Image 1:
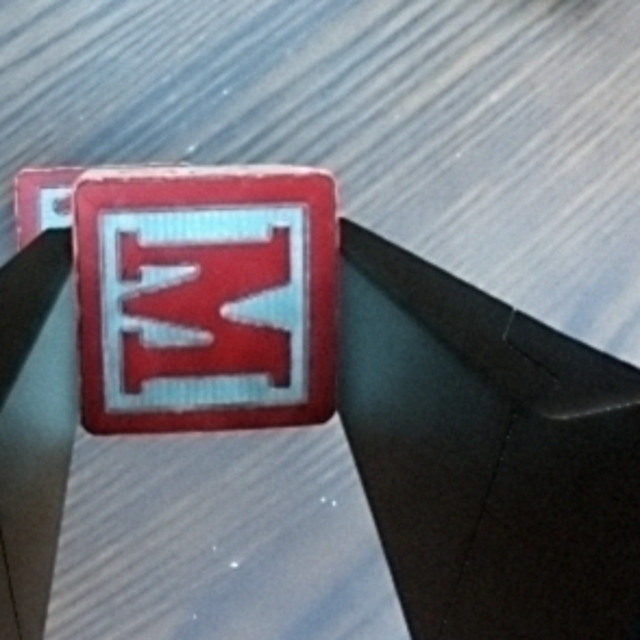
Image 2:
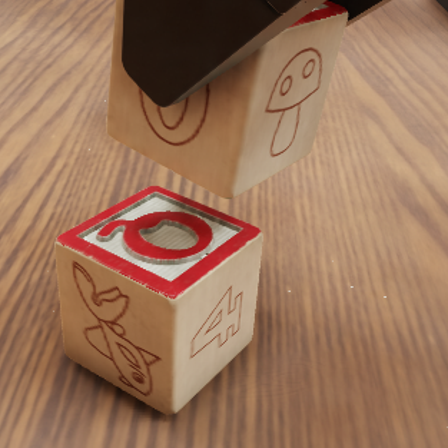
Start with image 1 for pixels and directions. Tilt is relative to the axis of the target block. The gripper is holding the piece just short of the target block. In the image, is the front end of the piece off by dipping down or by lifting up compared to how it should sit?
up

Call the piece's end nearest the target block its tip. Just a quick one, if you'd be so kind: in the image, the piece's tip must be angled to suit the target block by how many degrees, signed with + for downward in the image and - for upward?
+6°

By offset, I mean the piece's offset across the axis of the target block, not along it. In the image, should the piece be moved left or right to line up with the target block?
Left

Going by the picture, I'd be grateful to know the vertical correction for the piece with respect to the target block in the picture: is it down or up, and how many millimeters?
Up, 2 mm

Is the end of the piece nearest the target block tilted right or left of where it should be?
left

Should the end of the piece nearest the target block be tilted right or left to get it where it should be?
right

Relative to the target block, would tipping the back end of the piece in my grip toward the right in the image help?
No
